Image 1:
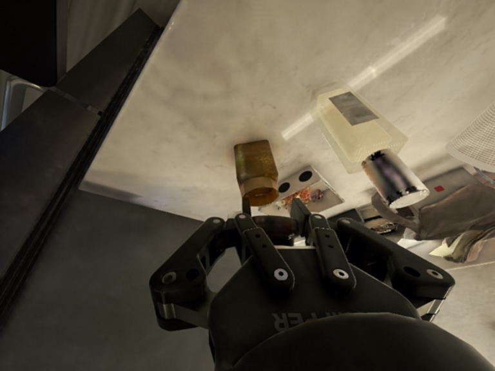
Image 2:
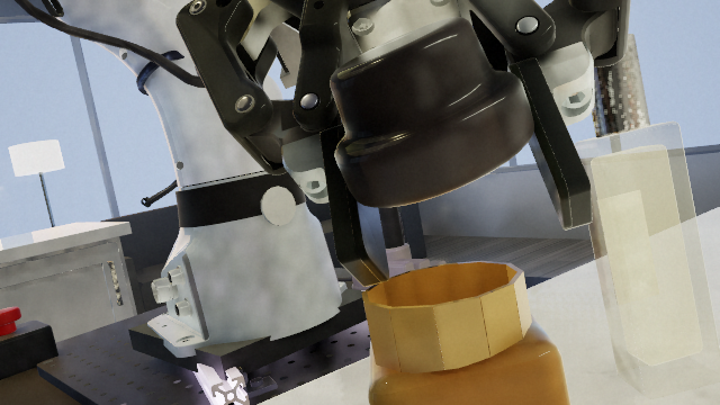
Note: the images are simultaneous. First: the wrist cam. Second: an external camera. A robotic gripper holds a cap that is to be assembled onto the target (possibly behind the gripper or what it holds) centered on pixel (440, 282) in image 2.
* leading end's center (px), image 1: [272, 219]
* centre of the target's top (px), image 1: [260, 197]
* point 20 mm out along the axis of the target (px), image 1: [264, 215]
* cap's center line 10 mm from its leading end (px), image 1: [272, 230]
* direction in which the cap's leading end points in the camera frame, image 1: [0.06, -0.93, 0.36]
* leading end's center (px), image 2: [443, 165]
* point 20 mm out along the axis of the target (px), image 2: [425, 200]
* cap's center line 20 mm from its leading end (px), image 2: [412, 89]
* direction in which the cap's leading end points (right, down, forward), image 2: [0.41, 0.86, 0.30]
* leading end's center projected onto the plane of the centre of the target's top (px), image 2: [463, 273]
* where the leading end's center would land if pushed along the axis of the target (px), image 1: [266, 194]
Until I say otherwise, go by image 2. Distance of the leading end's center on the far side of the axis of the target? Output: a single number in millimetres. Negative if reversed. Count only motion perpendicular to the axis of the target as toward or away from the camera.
5
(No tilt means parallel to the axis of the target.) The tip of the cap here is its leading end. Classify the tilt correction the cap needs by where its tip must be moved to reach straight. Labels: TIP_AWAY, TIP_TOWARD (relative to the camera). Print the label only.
TIP_TOWARD
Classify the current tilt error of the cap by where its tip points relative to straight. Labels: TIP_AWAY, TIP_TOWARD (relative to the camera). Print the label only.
TIP_AWAY
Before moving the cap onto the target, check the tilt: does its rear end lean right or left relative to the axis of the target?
left
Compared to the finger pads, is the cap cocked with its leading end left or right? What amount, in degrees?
right, 4°
